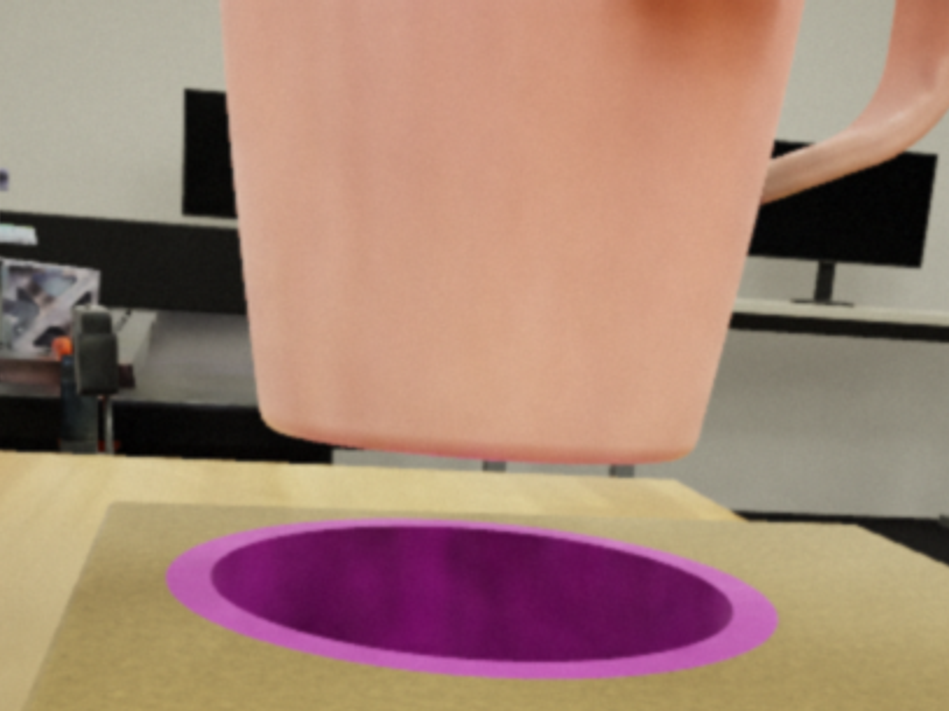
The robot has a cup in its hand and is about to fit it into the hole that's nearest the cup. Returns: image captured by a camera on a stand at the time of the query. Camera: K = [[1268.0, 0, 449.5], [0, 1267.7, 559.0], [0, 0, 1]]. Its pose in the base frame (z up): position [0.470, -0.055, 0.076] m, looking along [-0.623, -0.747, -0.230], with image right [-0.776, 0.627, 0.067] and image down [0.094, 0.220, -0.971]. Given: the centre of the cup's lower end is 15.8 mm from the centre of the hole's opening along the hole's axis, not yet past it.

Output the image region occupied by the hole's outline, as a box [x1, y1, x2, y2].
[210, 526, 732, 662]

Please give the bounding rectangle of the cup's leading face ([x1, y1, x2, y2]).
[261, 420, 693, 467]

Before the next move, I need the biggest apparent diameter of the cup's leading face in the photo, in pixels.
434 px

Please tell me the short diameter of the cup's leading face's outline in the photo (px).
36 px

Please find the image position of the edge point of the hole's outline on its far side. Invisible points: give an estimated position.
(475, 528)

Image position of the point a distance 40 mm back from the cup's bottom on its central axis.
(504, 59)

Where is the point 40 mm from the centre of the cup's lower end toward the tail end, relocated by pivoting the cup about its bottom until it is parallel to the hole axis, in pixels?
(504, 54)

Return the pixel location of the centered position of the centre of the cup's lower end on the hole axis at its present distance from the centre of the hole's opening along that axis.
(482, 441)

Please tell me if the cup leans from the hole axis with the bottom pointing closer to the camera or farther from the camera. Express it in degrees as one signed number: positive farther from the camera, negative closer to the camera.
-3

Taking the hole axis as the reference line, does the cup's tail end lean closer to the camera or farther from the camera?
farther

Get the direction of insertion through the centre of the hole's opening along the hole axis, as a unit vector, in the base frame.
[0.00, 0.00, -1.00]

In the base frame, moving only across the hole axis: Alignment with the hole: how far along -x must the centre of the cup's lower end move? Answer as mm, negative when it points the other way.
0

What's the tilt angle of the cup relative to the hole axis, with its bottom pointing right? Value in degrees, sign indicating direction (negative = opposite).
0

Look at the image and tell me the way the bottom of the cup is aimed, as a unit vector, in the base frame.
[0.04, 0.04, -1.00]

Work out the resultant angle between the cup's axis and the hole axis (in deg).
3°
